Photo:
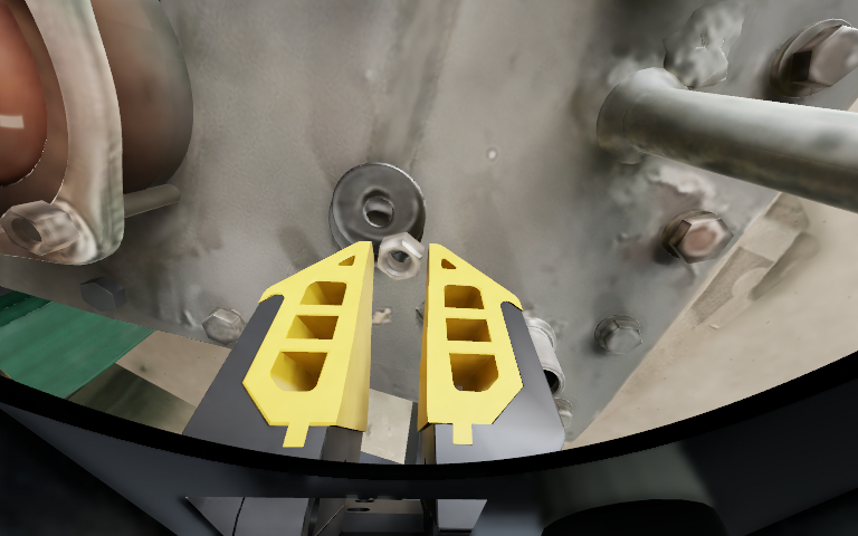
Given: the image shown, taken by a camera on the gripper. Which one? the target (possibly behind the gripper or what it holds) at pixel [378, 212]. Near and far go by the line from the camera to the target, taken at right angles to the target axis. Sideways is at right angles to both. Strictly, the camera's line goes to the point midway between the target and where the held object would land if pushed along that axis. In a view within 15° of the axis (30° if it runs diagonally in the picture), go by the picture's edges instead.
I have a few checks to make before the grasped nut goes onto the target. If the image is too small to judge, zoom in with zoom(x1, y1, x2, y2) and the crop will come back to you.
zoom(310, 100, 610, 400)
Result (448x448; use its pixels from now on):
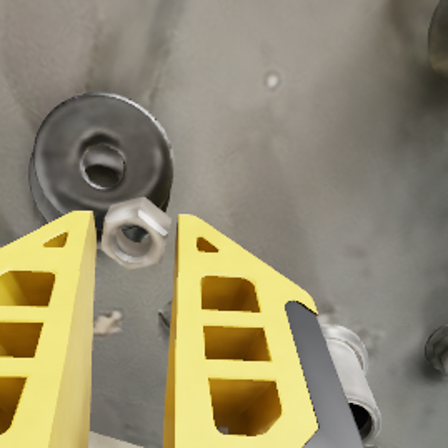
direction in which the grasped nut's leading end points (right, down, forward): [0.10, -0.53, 0.84]
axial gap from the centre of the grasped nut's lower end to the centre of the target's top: 31.2 mm
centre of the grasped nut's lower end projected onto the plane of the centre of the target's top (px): [153, 187]
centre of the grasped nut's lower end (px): [138, 227]
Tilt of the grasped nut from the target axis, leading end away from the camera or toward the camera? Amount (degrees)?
6° toward
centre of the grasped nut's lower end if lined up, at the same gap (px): [75, 203]
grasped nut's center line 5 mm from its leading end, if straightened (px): [135, 235]
